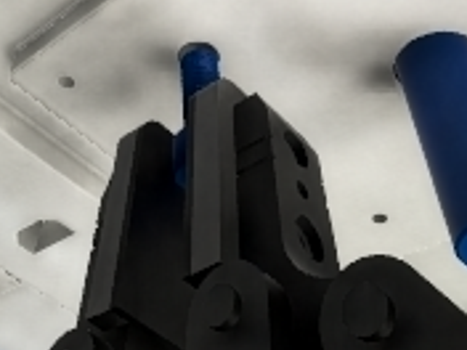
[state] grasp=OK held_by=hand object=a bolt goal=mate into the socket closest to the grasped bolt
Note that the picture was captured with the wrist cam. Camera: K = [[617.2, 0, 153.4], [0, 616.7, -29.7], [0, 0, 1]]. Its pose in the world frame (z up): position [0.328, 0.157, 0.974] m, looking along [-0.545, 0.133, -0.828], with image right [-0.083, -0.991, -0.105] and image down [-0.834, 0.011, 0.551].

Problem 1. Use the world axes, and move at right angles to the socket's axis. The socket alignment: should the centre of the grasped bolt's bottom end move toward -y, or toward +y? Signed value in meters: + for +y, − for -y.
+0.0002
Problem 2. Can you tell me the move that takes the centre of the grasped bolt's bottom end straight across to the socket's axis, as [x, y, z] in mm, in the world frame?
[0.1, 0.2, 0.0]
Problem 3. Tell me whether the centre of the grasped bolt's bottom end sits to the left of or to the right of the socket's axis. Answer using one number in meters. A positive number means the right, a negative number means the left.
+0.0002
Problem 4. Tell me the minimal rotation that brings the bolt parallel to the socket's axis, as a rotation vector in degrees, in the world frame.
[-6, 6, 0]
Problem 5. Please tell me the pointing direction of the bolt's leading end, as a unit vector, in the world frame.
[0.11, 0.10, -0.99]
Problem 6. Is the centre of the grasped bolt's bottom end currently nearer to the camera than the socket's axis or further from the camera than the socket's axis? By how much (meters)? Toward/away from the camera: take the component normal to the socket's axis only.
0.0001 m further
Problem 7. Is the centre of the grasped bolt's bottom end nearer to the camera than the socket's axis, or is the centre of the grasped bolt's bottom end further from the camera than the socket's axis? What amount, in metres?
0.0001 m further
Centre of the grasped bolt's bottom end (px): x=199, y=61
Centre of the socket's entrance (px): x=198, y=57
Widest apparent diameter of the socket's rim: 41 px
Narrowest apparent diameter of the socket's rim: 31 px
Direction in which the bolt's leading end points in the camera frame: [-0.01, -0.64, 0.77]
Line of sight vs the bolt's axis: 48°
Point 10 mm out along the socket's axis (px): x=196, y=90
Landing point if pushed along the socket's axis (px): x=199, y=58
